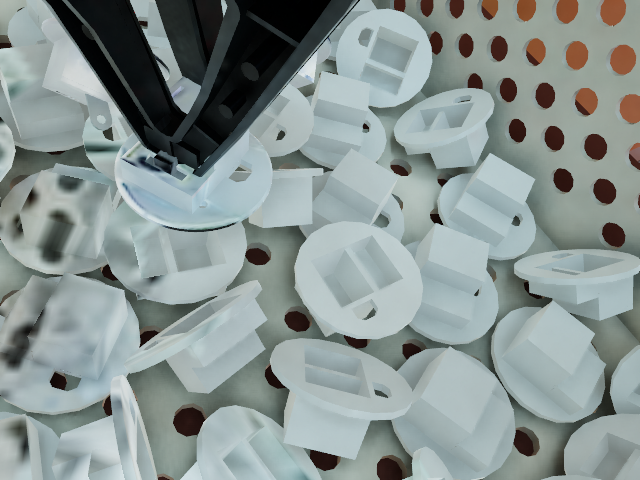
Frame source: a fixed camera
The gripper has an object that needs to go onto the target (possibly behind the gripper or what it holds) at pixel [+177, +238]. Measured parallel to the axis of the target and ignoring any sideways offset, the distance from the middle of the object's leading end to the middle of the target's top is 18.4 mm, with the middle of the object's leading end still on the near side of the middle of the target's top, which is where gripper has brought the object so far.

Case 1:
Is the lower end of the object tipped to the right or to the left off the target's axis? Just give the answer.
right

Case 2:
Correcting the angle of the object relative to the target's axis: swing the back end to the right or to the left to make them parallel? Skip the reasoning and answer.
right

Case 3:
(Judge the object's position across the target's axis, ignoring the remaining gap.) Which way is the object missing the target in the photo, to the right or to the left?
It's missing it to the right.

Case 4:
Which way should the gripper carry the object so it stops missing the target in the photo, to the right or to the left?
It should carry it to the left.

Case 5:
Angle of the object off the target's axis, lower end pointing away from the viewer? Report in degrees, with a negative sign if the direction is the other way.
-1

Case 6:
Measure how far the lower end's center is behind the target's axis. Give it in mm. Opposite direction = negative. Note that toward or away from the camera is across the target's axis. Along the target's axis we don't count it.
+5.0
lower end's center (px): [195, 175]
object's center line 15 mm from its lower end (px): [195, 125]
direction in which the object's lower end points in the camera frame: [-0.17, 0.58, 0.80]
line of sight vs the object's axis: 41°
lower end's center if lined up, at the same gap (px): [180, 191]
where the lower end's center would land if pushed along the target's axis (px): [190, 223]
